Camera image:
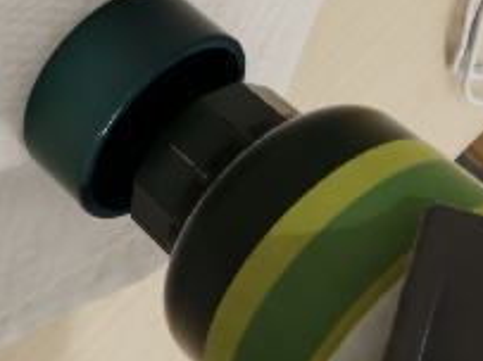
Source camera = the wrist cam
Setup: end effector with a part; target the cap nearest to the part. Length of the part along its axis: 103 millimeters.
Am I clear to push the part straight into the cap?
No. Swing the part's back end 10 deg away from the camera, pivoting on its leading end. Shift the part 4.7 mm towards the camera. Then slide it straight in.
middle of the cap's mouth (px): (167, 131)
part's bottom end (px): (207, 163)
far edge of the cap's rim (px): (197, 157)
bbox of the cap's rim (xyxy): [90, 47, 239, 210]
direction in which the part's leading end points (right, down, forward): [-0.62, -0.57, 0.54]
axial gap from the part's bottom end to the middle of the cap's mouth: 7.6 mm
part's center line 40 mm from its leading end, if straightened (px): (385, 319)
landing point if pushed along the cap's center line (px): (177, 136)
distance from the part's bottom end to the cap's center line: 4.7 mm
